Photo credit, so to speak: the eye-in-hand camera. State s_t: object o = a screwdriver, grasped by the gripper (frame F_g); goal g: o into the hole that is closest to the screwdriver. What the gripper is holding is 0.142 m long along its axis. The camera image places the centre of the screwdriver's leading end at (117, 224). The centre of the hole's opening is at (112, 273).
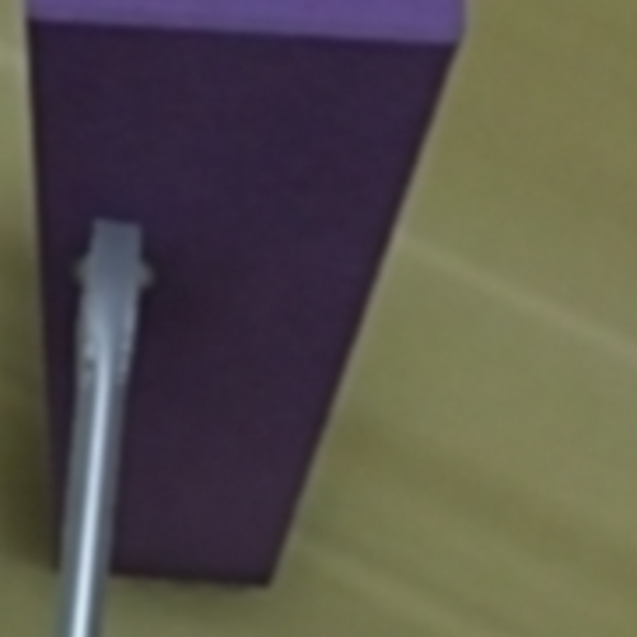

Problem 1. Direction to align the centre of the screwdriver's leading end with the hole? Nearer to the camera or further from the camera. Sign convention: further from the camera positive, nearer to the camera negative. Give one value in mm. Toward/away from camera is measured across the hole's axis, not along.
7.2
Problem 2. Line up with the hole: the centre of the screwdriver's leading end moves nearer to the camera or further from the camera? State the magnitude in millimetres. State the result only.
7.2 mm further
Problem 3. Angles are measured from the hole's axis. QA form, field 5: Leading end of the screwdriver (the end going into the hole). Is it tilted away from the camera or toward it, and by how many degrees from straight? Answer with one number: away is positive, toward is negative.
-8.2°
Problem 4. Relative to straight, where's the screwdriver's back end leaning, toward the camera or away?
It's leaning away from the camera.
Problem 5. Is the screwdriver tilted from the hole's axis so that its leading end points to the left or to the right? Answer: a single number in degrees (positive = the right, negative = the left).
0.4
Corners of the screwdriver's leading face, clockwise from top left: (94, 217), (142, 225), (139, 231), (92, 224)
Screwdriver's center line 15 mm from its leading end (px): (99, 413)
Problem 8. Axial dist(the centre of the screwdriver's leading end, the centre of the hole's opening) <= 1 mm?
Yes
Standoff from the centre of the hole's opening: 0.7 mm
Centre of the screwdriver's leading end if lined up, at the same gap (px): (112, 280)
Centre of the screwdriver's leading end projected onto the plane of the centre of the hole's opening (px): (118, 217)
